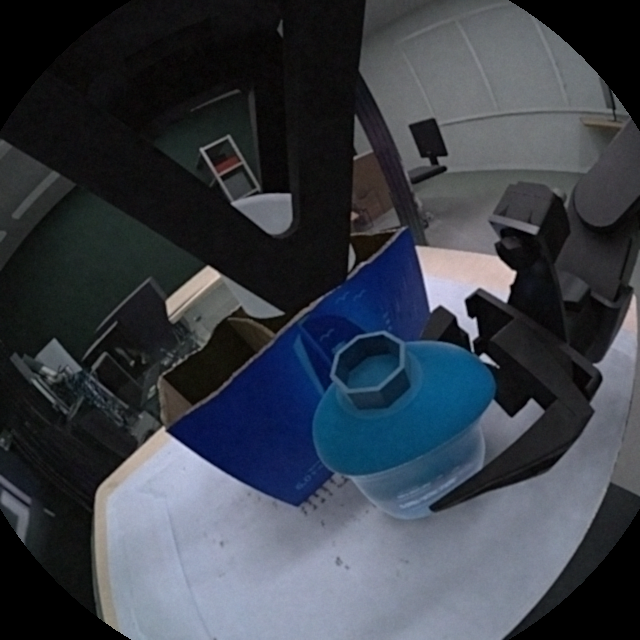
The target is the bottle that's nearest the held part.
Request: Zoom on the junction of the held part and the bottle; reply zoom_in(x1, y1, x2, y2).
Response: zoom_in(180, 170, 530, 520)
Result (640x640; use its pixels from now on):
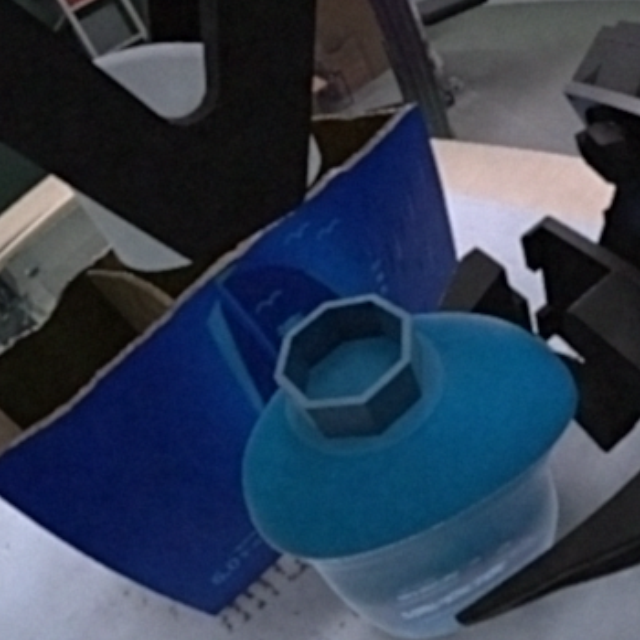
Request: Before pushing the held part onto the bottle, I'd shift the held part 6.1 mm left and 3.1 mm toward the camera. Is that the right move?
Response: No. That move goes the wrong way. Tilt the held part's top 3° left and 2° away from the camera, pivoting on its leading end. Shift the held part 6.1 mm right and 3.1 mm toward the camera. Then guide it straight on.
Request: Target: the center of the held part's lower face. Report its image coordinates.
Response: [213, 194]
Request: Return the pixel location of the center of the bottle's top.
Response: [342, 347]
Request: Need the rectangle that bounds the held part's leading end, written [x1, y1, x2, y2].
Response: [116, 138, 319, 270]
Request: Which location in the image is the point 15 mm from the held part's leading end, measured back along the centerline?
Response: [164, 102]
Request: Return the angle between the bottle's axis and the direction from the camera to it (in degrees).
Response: 45°
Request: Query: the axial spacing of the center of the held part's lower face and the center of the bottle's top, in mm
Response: 35.1 mm
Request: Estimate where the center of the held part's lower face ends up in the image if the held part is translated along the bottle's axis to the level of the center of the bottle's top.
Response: [306, 353]
